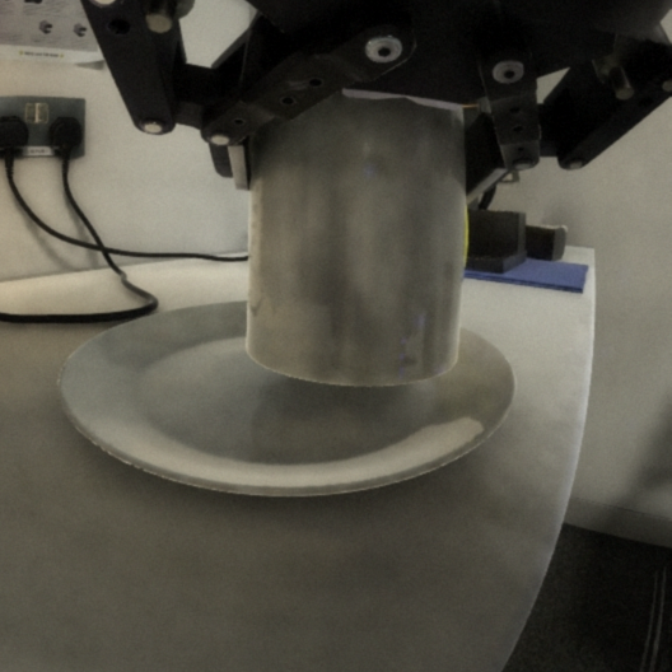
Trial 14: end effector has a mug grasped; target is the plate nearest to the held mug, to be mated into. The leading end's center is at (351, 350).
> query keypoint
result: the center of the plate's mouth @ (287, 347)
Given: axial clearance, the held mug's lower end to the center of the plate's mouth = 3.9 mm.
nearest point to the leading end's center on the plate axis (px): (287, 339)
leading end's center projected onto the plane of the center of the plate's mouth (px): (351, 360)
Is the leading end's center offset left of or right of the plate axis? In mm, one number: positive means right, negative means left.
26.4
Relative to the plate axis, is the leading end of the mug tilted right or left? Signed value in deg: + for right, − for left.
-1.3
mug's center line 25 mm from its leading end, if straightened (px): (354, 287)
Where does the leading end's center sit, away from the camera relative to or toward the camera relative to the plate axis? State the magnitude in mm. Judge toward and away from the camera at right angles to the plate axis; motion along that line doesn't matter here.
toward, 13.2 mm
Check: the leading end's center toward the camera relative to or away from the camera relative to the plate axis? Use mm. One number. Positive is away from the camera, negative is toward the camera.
-13.2
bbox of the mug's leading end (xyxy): [246, 328, 456, 387]
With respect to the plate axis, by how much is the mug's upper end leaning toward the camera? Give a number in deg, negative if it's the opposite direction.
-4.7
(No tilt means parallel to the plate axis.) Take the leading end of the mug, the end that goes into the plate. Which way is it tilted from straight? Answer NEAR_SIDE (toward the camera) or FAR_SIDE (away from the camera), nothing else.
NEAR_SIDE
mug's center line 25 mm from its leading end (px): (355, 287)
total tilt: 4.8 degrees
